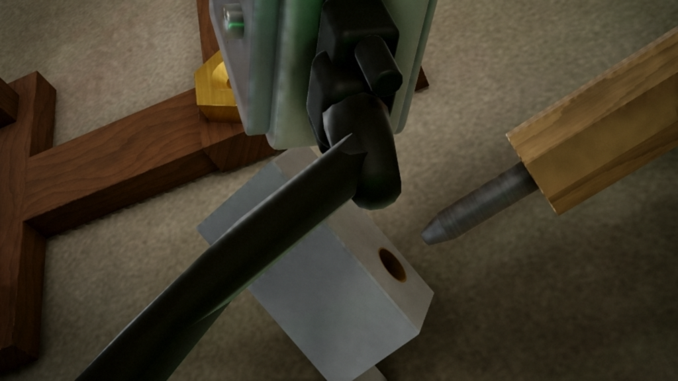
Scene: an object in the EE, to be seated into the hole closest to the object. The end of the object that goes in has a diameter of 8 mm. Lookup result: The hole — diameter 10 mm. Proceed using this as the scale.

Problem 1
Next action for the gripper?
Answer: Tilt the object's rear end 6 deg toward the top of the picture and 9 deg nearer to the camera, pivoting on its leading end. Shift the object 5.7 mm further from the camera. Then guide it straight in.
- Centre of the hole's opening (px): (392, 264)
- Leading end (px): (424, 239)
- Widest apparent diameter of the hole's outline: 38 px
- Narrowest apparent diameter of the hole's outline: 14 px
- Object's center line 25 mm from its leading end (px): (511, 186)
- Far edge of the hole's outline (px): (398, 260)
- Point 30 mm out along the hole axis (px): (482, 197)
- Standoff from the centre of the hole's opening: 13.2 mm
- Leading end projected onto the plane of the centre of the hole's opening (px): (385, 268)
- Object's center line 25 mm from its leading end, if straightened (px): (504, 179)
